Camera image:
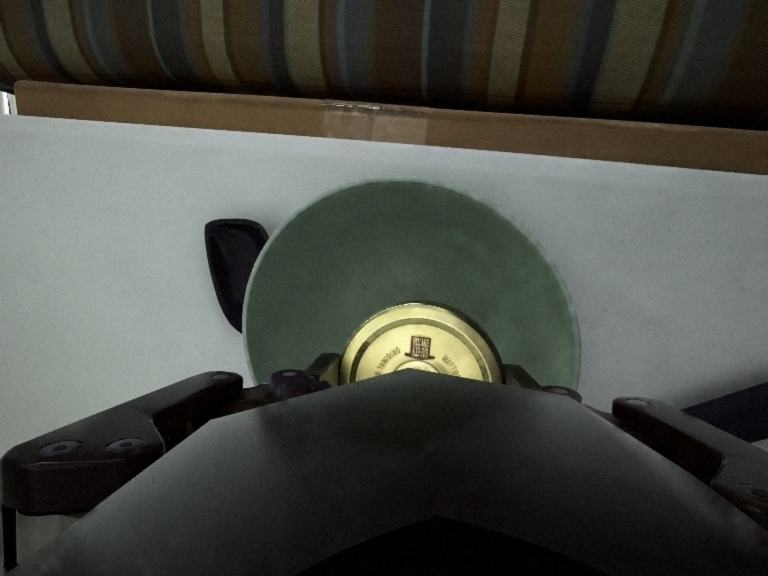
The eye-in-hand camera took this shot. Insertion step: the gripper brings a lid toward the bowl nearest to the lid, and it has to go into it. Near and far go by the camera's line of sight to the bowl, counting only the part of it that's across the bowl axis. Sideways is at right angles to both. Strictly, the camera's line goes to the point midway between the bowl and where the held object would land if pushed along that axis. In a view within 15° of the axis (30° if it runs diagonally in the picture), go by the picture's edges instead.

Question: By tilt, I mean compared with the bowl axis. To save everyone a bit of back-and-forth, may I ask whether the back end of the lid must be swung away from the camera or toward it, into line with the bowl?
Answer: Away
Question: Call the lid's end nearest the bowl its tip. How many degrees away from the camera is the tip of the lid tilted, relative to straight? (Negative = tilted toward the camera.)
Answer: 11°
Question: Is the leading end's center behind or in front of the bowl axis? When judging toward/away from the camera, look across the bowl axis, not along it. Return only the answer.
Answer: behind
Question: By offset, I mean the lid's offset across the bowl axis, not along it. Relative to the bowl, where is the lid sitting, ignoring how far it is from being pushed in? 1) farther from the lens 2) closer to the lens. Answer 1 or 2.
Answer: 1
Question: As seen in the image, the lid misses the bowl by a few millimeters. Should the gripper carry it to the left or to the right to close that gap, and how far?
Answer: To the left, 15.0 mm
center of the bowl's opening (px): (393, 354)
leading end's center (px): (420, 381)
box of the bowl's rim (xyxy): [246, 181, 573, 498]
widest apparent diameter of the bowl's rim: 338 px
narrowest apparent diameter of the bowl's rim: 305 px
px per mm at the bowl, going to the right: 2.3
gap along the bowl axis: 0.89 cm
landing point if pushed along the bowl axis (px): (423, 372)
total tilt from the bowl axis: 11°
